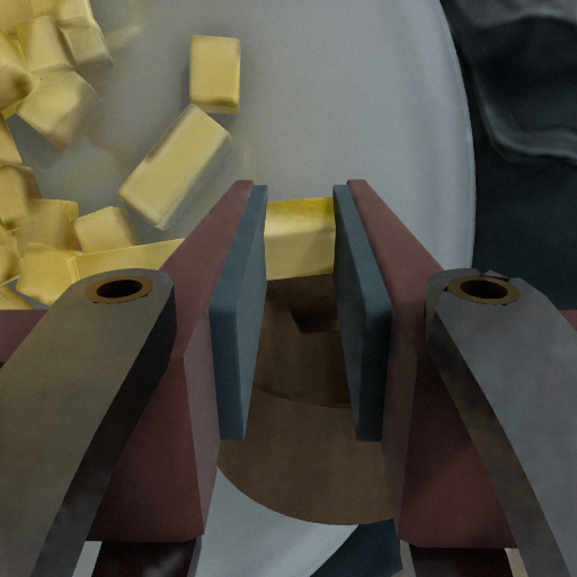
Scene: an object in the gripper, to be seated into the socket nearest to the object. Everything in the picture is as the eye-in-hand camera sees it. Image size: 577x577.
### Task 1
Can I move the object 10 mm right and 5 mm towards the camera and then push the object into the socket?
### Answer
Not yet. Tilt the object's tail end 12° away from the camera, pivoting on its leading end. Then make that move, and slide it straight in.
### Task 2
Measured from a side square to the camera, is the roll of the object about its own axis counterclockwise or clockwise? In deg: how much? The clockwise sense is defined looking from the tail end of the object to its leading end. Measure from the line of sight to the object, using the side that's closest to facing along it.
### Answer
15° counterclockwise
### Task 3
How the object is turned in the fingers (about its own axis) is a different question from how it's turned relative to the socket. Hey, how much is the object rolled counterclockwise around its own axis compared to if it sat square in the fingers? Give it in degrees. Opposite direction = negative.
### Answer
13
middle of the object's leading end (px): [295, 260]
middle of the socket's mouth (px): [338, 310]
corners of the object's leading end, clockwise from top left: [247, 247], [329, 239], [346, 272], [257, 283]
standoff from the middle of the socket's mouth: 10 mm
